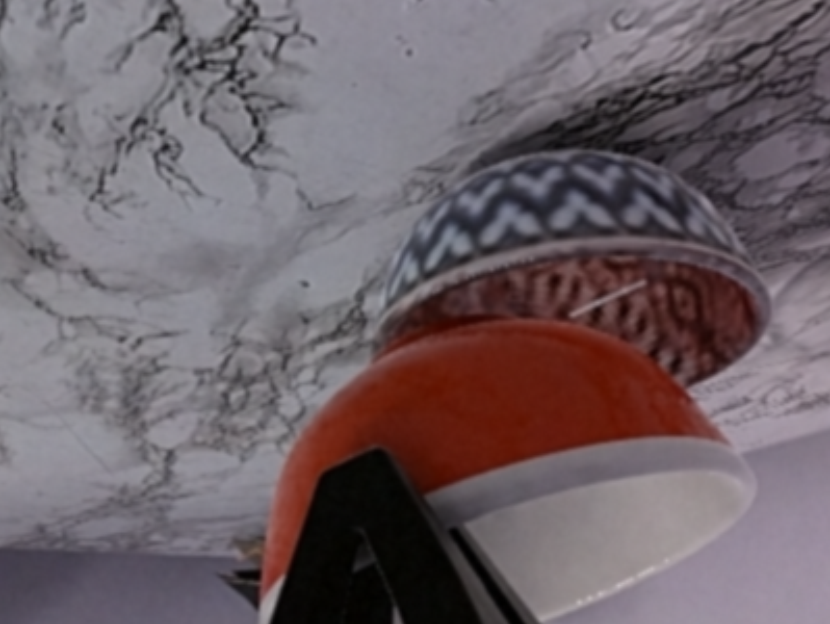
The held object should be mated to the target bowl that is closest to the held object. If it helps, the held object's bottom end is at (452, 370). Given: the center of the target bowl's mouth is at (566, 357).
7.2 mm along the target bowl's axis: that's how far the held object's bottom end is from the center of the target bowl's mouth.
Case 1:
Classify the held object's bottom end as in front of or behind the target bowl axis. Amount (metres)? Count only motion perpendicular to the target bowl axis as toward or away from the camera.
0.016 m in front

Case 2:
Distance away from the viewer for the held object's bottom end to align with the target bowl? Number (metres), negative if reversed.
0.016

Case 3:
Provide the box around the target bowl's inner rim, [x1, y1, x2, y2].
[382, 258, 761, 418]

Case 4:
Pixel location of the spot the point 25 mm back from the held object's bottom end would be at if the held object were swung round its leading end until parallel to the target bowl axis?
(457, 456)

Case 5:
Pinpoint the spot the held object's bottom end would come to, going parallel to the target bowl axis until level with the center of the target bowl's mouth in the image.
(451, 347)

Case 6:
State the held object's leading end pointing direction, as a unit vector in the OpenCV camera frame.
[-0.27, -0.79, 0.56]

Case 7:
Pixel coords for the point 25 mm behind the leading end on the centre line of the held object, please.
(477, 448)

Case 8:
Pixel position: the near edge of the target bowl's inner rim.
(574, 260)

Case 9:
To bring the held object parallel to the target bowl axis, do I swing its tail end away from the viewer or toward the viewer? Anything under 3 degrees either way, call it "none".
away

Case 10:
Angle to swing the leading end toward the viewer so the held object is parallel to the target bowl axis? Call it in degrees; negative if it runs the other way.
7

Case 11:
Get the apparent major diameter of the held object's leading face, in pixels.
190

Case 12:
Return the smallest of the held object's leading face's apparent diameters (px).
95

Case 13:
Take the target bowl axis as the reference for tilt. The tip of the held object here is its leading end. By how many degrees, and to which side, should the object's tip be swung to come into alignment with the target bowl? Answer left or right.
13 degrees, right

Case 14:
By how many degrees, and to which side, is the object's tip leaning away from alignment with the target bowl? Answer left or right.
13 degrees, left
